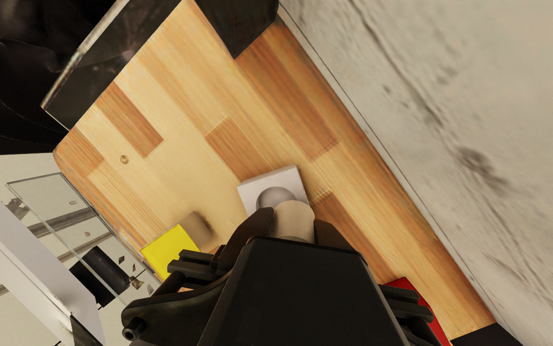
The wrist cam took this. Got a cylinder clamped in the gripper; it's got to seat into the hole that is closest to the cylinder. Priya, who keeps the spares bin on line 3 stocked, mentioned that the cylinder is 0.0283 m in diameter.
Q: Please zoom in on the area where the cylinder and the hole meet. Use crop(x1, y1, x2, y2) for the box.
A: crop(240, 140, 370, 270)
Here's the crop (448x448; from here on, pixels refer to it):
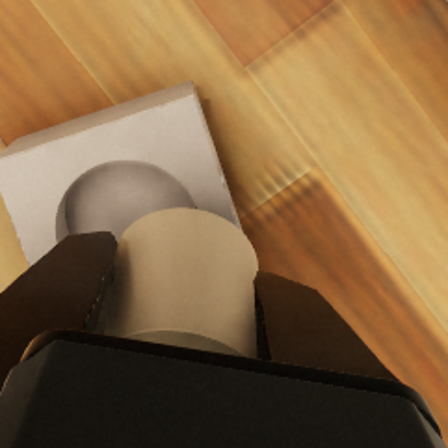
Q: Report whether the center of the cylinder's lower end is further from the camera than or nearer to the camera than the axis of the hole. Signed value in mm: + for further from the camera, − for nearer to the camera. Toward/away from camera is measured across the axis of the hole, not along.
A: 0.5
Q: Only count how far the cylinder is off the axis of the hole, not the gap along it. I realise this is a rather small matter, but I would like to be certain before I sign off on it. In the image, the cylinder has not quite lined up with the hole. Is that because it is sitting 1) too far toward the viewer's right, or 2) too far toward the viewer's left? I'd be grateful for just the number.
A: 1
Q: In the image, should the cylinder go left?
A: Yes
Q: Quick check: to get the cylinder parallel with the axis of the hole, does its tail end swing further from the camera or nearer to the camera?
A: nearer
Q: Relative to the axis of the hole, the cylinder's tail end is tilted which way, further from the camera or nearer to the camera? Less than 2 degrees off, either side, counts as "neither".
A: further
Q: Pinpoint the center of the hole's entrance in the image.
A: x=127, y=231
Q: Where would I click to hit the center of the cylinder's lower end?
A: x=185, y=263
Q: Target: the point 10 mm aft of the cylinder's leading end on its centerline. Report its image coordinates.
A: x=182, y=301
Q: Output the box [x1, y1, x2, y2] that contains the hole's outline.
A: [55, 160, 201, 299]
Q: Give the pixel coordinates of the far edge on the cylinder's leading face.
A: x=178, y=314
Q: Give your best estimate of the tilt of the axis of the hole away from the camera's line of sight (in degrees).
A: 23
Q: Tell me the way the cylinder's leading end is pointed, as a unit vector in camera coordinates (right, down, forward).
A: [0.14, -0.47, 0.87]
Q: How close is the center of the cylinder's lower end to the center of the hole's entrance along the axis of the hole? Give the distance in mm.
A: 12.0 mm
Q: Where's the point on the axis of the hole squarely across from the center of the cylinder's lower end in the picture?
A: x=122, y=254
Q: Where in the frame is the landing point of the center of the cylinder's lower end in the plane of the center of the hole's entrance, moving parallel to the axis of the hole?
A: x=184, y=239
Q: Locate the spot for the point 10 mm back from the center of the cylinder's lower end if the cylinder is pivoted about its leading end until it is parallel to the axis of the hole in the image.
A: x=185, y=287
